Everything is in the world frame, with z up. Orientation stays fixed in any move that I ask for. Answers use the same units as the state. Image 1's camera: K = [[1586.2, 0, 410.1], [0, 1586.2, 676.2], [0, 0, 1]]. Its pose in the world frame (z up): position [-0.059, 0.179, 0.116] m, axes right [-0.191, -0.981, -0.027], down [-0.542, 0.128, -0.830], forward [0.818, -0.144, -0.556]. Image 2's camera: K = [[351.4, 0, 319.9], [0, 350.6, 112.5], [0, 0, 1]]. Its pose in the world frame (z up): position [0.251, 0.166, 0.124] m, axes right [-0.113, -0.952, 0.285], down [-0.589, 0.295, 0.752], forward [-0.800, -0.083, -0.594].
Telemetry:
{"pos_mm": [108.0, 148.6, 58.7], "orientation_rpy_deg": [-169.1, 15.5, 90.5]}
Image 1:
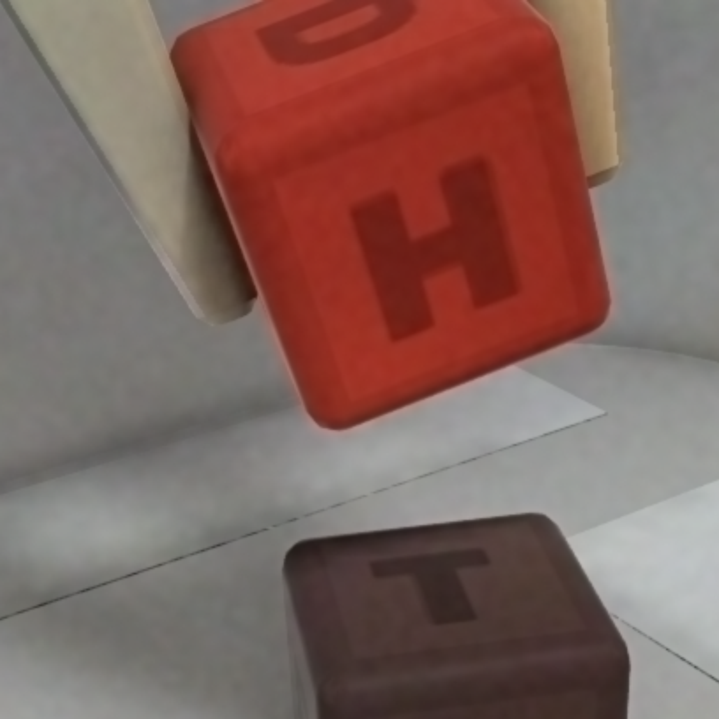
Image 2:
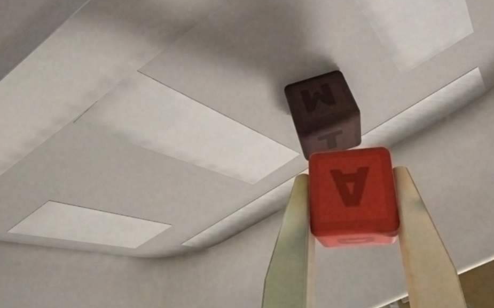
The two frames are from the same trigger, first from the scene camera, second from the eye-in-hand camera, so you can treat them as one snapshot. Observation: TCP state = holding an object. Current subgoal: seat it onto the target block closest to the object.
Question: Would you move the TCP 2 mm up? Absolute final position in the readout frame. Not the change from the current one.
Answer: [108.0, 148.6, 60.7]
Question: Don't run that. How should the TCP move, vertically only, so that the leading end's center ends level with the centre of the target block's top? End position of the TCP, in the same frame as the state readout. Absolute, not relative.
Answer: [108.0, 148.6, 34.1]
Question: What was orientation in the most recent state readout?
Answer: [-169.1, 15.5, 90.5]
